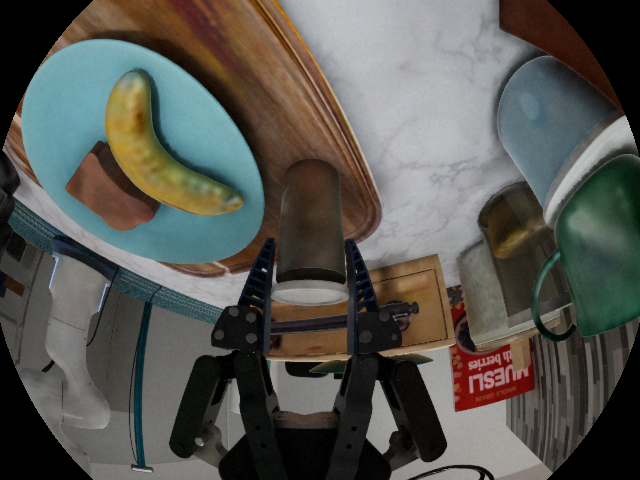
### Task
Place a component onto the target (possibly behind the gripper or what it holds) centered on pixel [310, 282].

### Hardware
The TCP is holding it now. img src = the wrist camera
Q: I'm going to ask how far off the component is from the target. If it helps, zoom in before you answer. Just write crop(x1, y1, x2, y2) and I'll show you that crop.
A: crop(250, 200, 390, 340)
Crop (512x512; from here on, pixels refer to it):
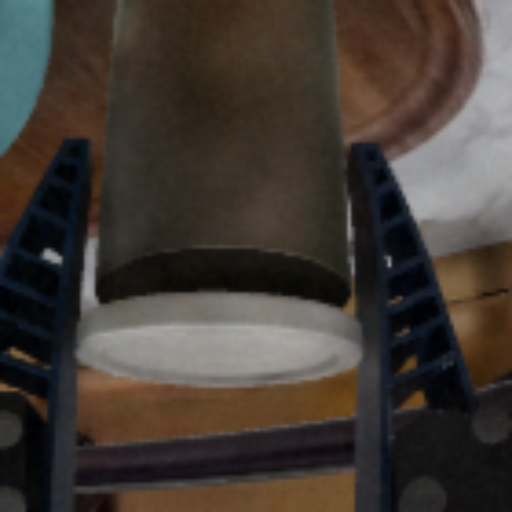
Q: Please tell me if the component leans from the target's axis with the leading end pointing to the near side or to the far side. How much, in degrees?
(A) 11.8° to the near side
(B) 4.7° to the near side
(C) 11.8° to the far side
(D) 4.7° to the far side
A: B
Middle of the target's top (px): (222, 300)
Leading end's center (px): (219, 330)
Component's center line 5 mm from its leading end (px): (218, 362)
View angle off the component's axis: 76.3°
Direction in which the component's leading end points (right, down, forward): [0.00, -0.90, 0.44]
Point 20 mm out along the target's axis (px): (222, 431)
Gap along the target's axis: 0.0046 m
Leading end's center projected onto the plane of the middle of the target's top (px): (219, 301)
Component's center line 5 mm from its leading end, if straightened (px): (219, 362)
